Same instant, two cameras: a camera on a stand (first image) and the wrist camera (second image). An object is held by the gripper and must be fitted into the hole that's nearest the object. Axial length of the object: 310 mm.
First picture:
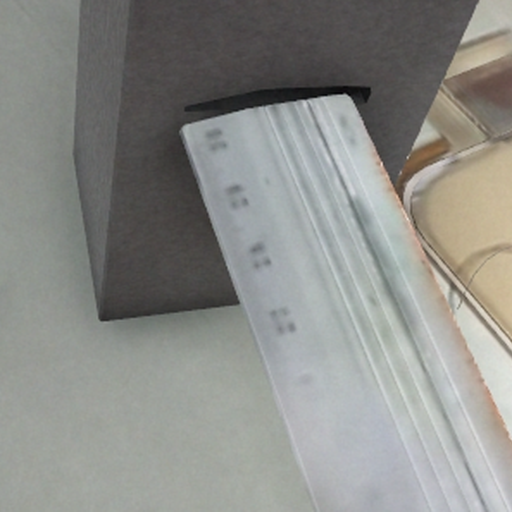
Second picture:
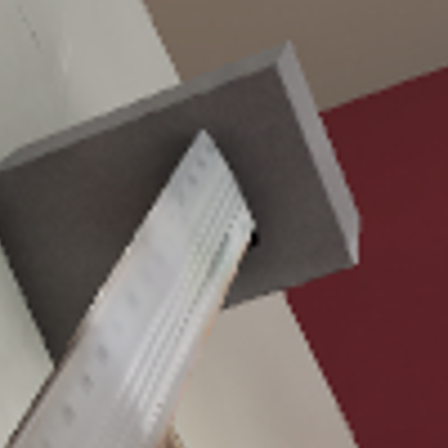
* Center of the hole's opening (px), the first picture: (281, 98)
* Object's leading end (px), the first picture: (267, 108)
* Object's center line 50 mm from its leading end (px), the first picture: (391, 406)
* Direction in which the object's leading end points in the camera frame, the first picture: [-0.36, -0.82, 0.44]
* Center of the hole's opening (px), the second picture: (230, 190)
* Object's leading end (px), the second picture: (229, 178)
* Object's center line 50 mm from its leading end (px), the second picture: (183, 268)
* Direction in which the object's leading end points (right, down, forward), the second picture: [0.28, -0.41, 0.87]
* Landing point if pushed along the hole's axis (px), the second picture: (231, 175)
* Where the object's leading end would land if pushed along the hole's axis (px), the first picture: (262, 92)
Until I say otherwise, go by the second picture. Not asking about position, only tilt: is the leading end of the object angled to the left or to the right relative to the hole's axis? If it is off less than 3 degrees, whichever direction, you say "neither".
Right
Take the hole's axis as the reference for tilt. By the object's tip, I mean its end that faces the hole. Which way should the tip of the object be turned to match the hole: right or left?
Left
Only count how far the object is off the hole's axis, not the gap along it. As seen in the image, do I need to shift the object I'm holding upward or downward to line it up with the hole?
downward
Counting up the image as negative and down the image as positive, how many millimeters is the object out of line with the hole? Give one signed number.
-3.8 mm
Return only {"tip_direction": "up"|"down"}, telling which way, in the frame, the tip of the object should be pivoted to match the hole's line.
{"tip_direction": "down"}
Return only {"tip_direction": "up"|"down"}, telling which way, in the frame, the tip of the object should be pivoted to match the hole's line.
{"tip_direction": "down"}
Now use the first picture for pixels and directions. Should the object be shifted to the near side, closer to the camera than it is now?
No
